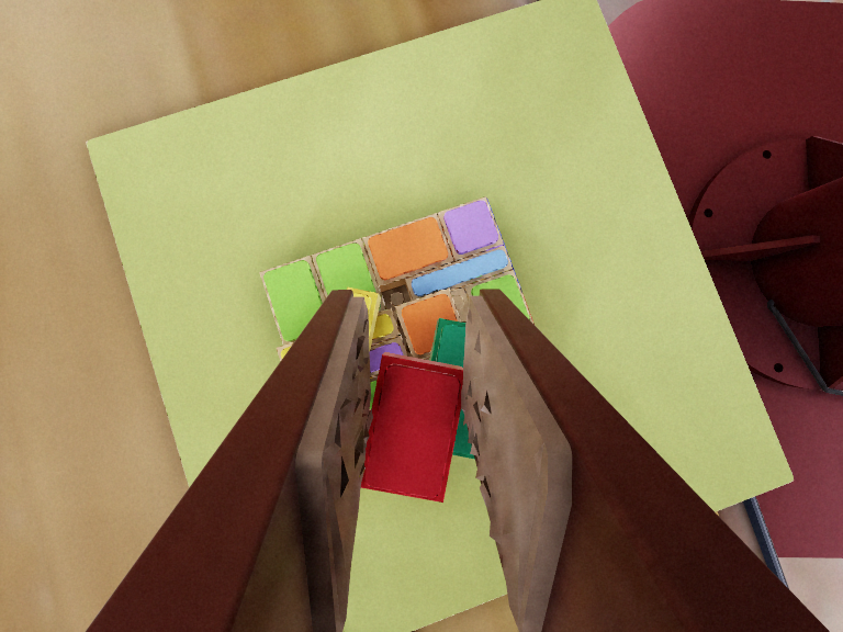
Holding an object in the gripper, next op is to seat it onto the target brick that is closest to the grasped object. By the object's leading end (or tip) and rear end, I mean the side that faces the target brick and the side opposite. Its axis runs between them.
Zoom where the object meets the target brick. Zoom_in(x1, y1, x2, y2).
zoom_in(190, 290, 510, 610)
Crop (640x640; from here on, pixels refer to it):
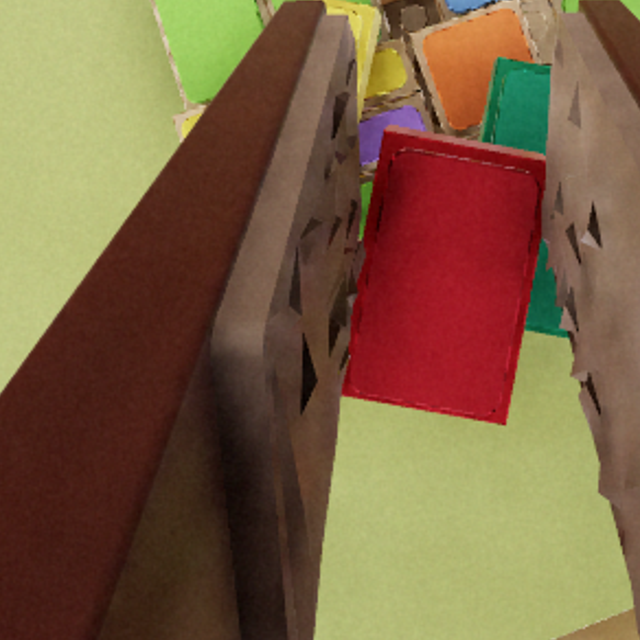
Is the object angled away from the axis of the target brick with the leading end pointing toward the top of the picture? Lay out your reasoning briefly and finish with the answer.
Leading end at (443, 254)
10 mm back along its center line: (444, 278)
If it were straight, that would be at (443, 272)
The difference has a component of 6.0 px toward the bottom of the picture
At about 11.46 px/mm, that's 6.0 / 11.46 = 0.5 mm
Its rear end leans asin(0.5 / 10) = 3° that way, so its leading end points toward the top of the picture
Answer: Yes
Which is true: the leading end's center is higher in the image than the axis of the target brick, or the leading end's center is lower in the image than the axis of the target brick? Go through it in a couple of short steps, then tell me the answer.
Leading end at (443, 254), target brick at (539, 197)
Gap along the axis ≈ 13.7 mm
Pushed straight on, it lands at (443, 235)
Its miss has a component of 37.2 px toward the bottom of the picture
Scale that way ≈ 8.53 px/mm
Offset = 37.2 / 8.53 = 4.4 mm
Answer: Lower
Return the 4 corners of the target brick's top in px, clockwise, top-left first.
(505, 64), (617, 86), (574, 334), (459, 312)
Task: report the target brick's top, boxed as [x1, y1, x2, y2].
[459, 64, 617, 334]
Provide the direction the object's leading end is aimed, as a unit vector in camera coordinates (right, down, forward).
[-0.04, 0.03, 1.00]
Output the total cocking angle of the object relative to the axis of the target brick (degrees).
3
